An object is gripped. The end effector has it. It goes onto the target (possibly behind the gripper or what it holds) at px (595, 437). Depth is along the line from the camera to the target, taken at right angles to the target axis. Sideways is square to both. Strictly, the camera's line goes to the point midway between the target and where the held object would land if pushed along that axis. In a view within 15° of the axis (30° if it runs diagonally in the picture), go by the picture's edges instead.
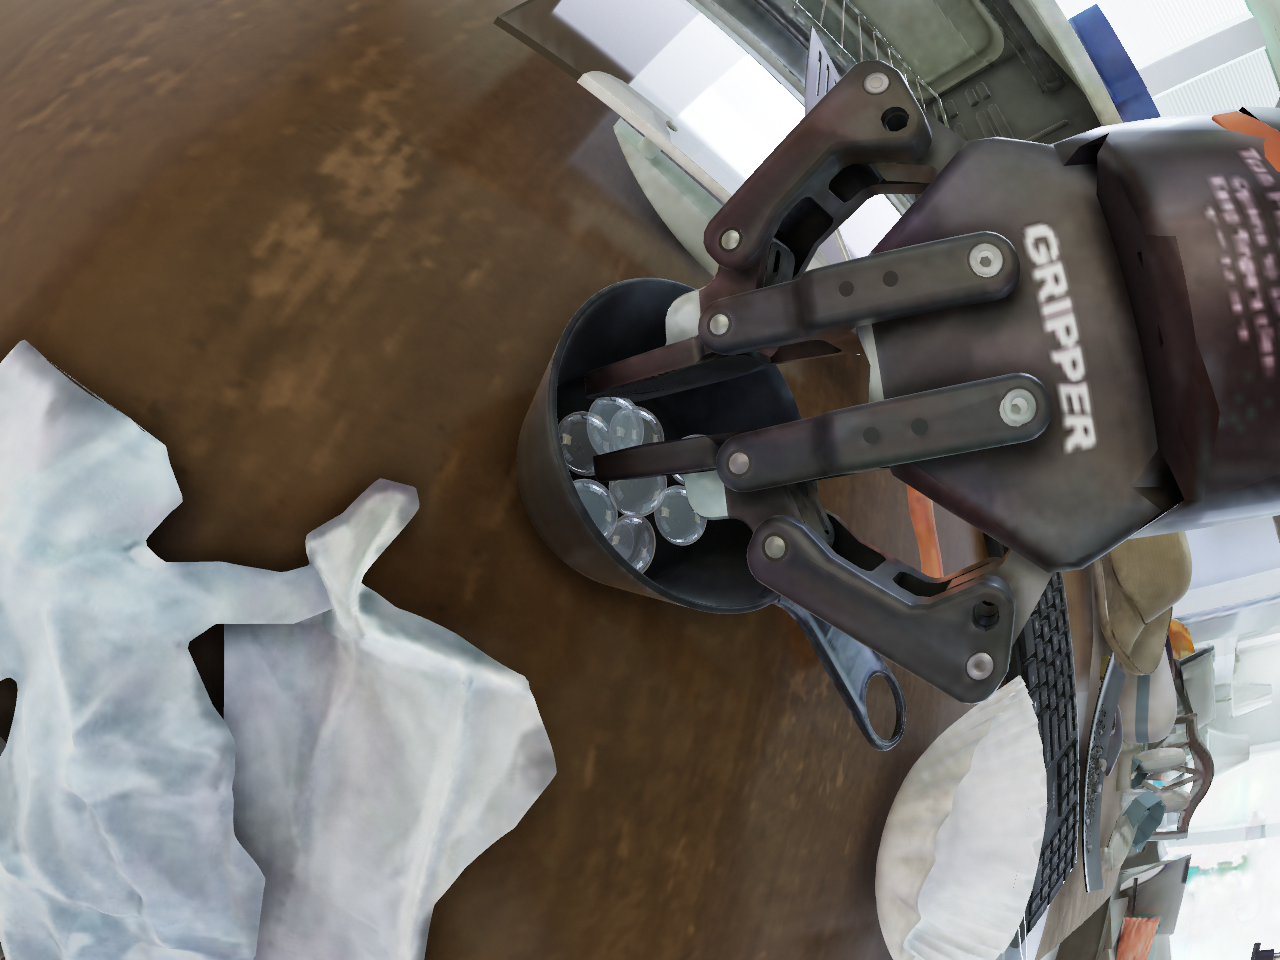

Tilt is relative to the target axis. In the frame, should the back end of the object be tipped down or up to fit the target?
up
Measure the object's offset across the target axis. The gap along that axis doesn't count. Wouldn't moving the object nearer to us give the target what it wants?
Yes
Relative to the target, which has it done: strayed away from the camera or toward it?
away
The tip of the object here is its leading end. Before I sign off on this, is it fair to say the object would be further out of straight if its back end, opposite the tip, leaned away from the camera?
Yes
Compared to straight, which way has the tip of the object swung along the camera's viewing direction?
Toward the camera
